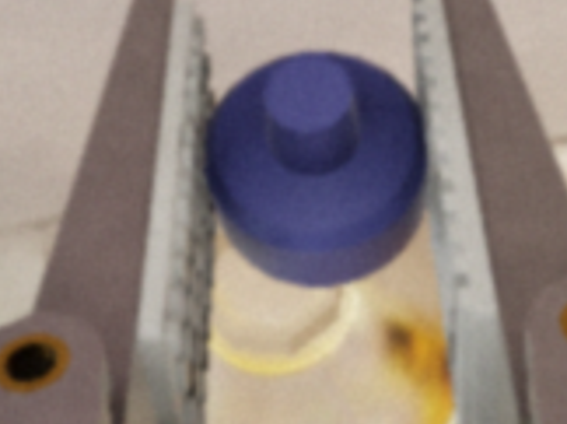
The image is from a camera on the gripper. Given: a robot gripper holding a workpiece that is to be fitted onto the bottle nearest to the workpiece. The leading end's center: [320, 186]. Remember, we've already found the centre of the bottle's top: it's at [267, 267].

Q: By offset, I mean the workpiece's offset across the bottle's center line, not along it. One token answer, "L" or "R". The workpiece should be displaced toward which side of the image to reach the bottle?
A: L
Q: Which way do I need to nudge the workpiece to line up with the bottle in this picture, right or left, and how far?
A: Left, 8.4 mm
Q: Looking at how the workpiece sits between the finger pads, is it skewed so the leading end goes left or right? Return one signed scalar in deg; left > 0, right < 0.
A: 0
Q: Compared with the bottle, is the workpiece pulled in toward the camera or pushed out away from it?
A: Pushed out
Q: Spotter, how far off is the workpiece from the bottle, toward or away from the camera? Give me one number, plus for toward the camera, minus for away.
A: -1.4 mm
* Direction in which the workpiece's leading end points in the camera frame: [0.06, 0.47, 0.88]
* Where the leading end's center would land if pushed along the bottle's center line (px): [329, 243]
